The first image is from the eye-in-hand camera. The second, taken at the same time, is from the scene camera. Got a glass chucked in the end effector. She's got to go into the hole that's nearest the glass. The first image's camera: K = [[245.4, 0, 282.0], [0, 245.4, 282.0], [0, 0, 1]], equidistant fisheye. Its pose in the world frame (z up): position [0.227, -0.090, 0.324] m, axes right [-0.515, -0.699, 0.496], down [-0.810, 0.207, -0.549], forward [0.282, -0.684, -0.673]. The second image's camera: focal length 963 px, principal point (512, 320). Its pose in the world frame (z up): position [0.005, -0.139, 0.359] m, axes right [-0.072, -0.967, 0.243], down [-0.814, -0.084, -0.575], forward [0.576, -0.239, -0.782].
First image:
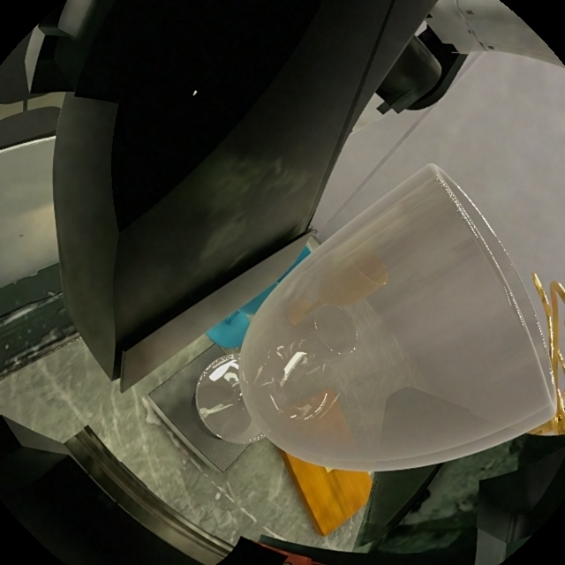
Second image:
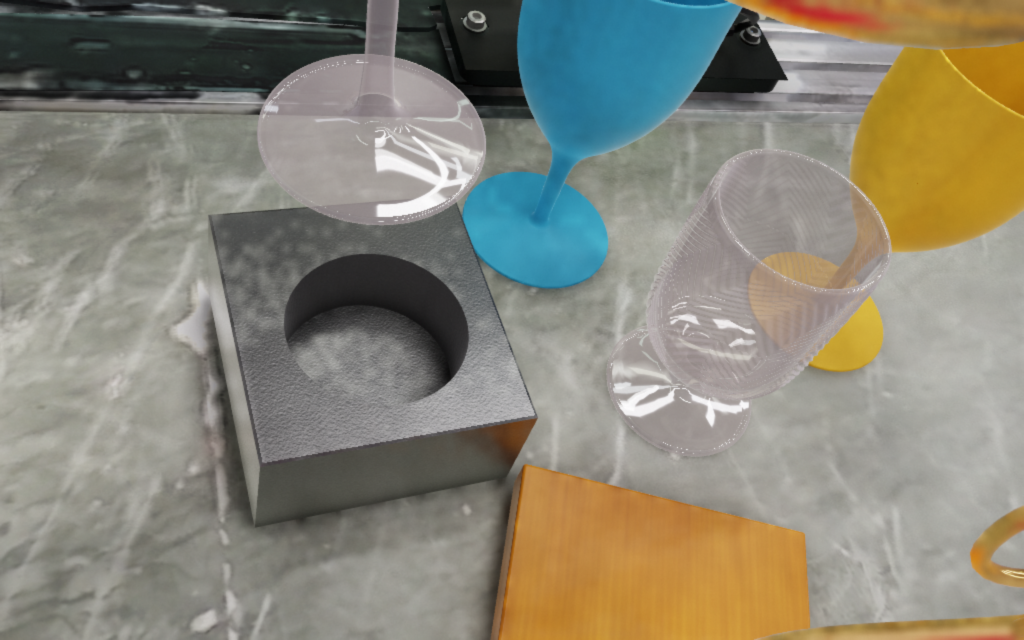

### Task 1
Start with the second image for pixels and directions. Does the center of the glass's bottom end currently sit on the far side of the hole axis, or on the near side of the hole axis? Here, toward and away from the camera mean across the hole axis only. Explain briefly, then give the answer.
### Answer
The second image: leading end at (373, 138), hole at (378, 325)
The first image: leading end at (241, 398), hole at (223, 408)
Let g be the gap along the axis, d the offset away from the second image's camera, and s the offset to the right in the second image
s ≈ -14.2 mm
In the second image it looks 54.7 mm out along the axis: 0.59 g + 0.81 d + 0.03 s = 54.7
In the first image it looks -2.2 mm across the axis (down is positive): -1.0 d + 0.02 s = -2.2
Solving: g = 90.8 mm, d = 1.9 mm
So: far side
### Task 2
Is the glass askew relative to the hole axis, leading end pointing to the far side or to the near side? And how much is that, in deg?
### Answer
3° to the far side
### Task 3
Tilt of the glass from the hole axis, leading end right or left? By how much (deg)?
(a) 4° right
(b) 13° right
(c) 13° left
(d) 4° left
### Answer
a
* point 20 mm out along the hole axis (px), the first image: (228, 406)
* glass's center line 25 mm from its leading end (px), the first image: (253, 395)
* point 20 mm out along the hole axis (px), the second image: (385, 294)
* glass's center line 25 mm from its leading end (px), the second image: (378, 76)
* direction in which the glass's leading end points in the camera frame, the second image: [-0.17, 0.54, 0.82]
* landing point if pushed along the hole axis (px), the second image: (341, 314)
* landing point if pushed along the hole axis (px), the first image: (210, 411)
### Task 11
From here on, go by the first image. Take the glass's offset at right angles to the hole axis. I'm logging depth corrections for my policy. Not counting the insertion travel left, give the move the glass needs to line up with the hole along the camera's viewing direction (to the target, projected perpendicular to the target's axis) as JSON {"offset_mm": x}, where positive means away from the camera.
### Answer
{"offset_mm": 14.1}
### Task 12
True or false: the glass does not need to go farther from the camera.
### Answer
False
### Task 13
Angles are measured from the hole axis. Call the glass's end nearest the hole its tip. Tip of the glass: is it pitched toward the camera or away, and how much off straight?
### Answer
Away, 4°
